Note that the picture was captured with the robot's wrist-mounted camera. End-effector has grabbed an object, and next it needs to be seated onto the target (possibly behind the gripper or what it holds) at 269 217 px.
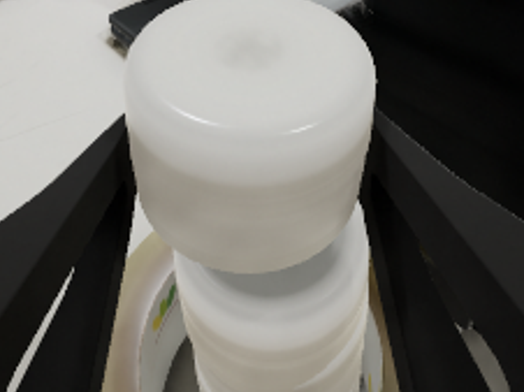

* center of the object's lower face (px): [248, 160]
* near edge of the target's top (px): [277, 321]
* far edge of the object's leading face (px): [246, 85]
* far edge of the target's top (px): [264, 144]
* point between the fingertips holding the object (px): [246, 128]
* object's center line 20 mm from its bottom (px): [249, 99]
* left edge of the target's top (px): [176, 223]
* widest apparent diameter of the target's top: 187 px
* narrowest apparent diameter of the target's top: 172 px
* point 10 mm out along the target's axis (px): [268, 192]
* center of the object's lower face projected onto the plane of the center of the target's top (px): [252, 218]
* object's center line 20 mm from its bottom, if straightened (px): [244, 98]

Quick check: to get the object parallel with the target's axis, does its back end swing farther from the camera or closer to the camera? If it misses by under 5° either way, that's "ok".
ok

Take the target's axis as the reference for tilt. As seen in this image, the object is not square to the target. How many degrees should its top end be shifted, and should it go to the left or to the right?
3.2 degrees, to the left

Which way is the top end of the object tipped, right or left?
It's tipped right.

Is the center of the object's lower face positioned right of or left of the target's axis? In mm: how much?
4.7 mm left
